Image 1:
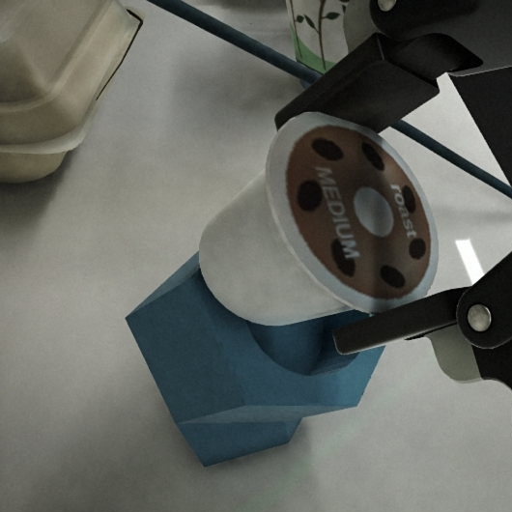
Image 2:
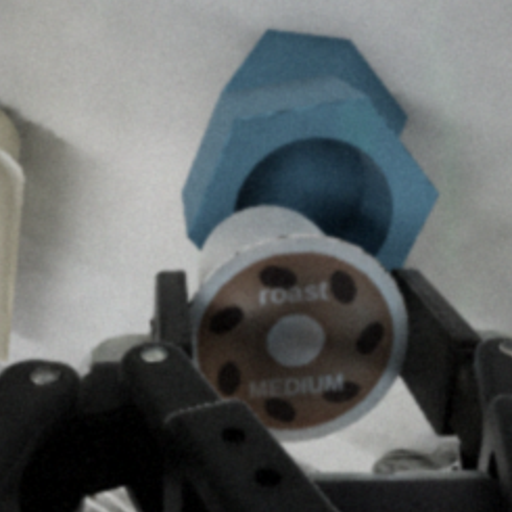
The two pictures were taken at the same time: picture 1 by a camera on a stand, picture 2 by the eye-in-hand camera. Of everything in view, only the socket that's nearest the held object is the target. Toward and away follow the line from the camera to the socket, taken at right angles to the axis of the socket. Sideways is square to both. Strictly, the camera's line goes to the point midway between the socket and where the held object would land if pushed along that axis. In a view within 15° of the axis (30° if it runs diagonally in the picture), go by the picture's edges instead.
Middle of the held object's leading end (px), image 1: x=266, y=265
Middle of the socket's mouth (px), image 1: x=314, y=306
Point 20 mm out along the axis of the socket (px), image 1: x=355, y=289
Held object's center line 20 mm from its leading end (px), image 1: x=309, y=243
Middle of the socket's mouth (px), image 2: x=313, y=216
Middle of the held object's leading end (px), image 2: x=263, y=266
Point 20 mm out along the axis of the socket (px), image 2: x=331, y=242
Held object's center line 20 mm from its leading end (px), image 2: x=275, y=297
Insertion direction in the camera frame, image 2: [-0.04, -0.31, 0.95]
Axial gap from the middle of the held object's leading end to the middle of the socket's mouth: 0.26 cm
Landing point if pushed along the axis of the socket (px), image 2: x=261, y=263
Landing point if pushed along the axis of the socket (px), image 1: x=261, y=267

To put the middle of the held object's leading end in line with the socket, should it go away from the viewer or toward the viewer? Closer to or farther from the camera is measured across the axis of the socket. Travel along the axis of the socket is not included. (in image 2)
Toward

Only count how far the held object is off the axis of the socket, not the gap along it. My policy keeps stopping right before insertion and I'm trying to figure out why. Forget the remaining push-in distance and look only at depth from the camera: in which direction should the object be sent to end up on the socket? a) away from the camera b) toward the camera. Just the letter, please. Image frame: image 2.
b

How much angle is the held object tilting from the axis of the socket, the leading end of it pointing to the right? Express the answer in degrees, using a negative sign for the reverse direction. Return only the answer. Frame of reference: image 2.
-1

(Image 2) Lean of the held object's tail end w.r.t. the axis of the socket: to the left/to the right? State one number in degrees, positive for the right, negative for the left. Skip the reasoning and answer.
1

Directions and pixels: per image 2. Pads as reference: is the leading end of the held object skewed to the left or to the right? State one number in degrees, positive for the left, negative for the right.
0

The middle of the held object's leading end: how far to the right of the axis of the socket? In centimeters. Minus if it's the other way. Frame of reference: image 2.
-1.89

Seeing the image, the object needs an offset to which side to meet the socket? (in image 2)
The right

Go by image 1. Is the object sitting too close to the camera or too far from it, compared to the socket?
Too close

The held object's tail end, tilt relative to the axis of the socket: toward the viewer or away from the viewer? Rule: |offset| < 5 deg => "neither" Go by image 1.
neither
